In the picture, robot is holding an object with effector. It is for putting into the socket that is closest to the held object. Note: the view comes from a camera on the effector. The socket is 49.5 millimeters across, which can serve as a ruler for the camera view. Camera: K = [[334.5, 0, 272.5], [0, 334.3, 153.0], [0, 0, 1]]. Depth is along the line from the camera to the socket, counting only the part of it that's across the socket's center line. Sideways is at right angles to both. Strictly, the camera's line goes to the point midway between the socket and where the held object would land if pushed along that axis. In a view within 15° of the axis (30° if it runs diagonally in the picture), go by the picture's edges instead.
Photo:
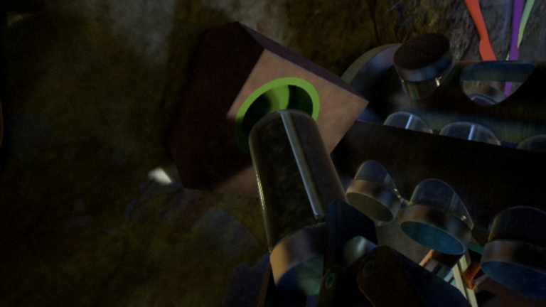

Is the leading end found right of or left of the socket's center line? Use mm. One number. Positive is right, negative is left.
-3.1
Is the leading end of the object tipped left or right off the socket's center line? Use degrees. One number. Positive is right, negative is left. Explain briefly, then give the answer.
Leading end at (282, 134)
50 mm back along its center line: (302, 199)
If it were straight, that would be at (325, 189)
The difference has a component of 24.0 px left
At about 1.91 px/mm, that's 24.0 / 1.91 = 12.6 mm
Its tail end leans asin(12.6 / 50) = 15° that way, so its leading end points right
Answer: 15
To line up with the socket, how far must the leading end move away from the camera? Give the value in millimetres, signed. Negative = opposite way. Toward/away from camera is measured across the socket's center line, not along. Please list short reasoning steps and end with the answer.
Leading end at (282, 134), socket at (278, 120)
Gap along the axis ≈ 7.0 mm
Pushed straight in, it lands at (277, 127)
Its miss has a component of 5.6 px away from the camera
Scale that way ≈ 1.12 px/mm
Offset = 5.6 / 1.12 = 5.0 mm
Answer: -5.0
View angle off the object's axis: 45°
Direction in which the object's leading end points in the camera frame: [-0.18, -0.72, 0.67]
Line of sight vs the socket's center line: 44°
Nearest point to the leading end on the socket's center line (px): (283, 126)
